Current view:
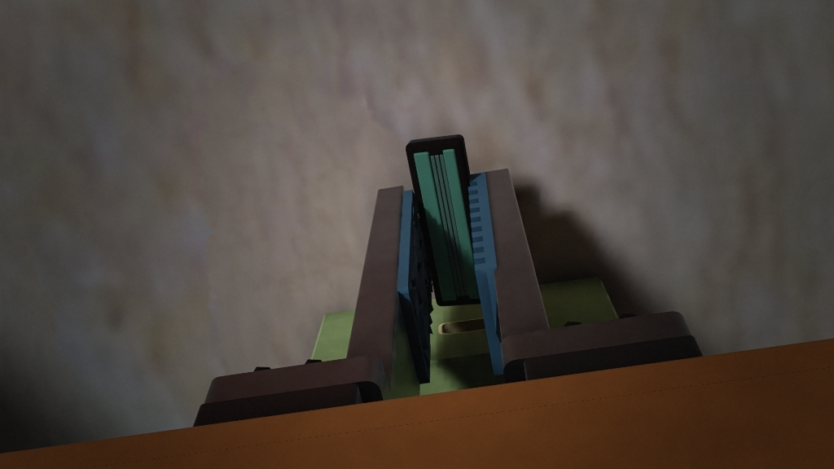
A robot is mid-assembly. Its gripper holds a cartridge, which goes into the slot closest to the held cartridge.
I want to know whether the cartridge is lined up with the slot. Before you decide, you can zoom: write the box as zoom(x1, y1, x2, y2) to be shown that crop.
zoom(280, 100, 580, 400)
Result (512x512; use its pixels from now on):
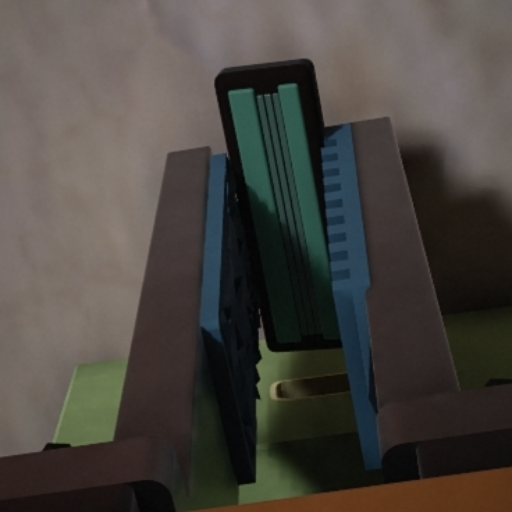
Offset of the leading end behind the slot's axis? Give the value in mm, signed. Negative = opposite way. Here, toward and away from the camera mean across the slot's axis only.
-2
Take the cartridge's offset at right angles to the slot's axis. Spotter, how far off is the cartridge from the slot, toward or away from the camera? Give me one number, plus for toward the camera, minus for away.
+2 mm
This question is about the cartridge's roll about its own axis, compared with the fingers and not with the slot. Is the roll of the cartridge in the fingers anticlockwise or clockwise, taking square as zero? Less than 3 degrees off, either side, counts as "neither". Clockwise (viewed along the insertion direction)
clockwise
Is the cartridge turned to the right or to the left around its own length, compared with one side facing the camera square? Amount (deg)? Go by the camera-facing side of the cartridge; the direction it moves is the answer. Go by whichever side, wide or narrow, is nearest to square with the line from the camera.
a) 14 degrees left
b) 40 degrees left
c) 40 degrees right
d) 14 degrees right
a
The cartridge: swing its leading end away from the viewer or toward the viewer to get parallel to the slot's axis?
toward
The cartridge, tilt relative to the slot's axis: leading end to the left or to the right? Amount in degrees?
2 degrees right
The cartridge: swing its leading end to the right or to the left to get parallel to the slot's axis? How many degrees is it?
2 degrees left
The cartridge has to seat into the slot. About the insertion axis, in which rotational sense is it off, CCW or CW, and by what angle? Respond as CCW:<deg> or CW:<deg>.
CW:11
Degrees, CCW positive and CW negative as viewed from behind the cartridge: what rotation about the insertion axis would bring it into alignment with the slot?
11°
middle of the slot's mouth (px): (324, 385)
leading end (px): (314, 345)
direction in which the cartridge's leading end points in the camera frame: [0.18, 0.90, 0.39]
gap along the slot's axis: 7 mm
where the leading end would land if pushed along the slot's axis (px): (321, 391)
